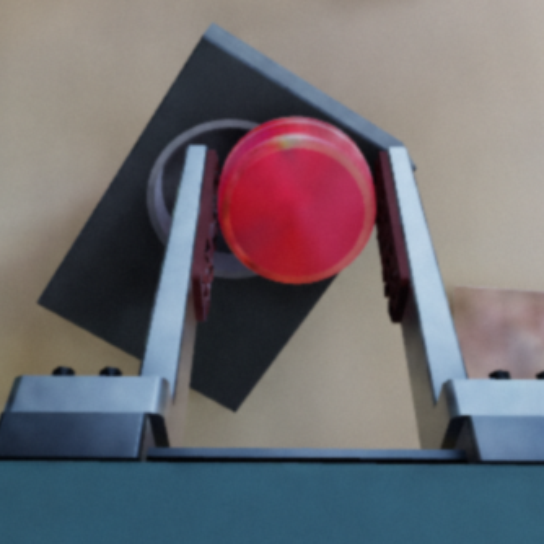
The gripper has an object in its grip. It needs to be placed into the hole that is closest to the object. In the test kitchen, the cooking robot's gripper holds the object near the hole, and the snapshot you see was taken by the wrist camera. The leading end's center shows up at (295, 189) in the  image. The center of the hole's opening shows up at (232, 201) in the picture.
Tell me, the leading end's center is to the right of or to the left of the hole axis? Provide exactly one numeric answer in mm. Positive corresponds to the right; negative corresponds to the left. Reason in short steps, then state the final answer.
Leading end at (295, 189), hole at (232, 201)
Gap along the axis ≈ 1.0 mm
Pushed straight in, it lands at (295, 188)
Its miss has a component of 62.2 px to the right
Scale that way ≈ 3.65 px/mm
Offset = 62.2 / 3.65 = 17.0 mm
Answer: 17.0
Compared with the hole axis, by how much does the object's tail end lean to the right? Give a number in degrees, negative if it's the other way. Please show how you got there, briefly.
Leading end at (295, 189)
10 mm back along its center line: (296, 203)
If it were straight, that would be at (296, 204)
The difference has a component of 0.0 px to the right
At about 3.89 px/mm, that's 0.0 / 3.89 = 0.0 mm
Its tail end leans asin(0.0 / 10) = 0° that way
Answer: 0
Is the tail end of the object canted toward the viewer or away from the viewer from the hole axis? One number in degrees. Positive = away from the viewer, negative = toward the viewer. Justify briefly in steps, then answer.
If it were straight, the object would be seen about 23° from end-on
It's seen about 20° from end-on
Its tail end leans 23 - 20 = 3° toward the viewer, so its leading end points away from the viewer
Answer: -3
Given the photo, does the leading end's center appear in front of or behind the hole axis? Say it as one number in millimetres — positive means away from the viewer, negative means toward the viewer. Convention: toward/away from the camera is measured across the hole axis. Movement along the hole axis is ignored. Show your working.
Leading end at (295, 189), hole at (232, 201)
Gap along the axis ≈ 1.0 mm
Pushed straight in, it lands at (295, 188)
Its miss has a component of 18.0 px toward the viewer
Scale that way ≈ 3.4 px/mm
Offset = 18.0 / 3.4 = 5.3 mm
Answer: -5.3
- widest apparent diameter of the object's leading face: 151 px
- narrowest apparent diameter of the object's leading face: 143 px
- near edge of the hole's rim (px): (237, 127)
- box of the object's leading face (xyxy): [220, 116, 370, 259]
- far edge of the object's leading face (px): (289, 260)
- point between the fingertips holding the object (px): (296, 172)
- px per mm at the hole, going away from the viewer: 3.4
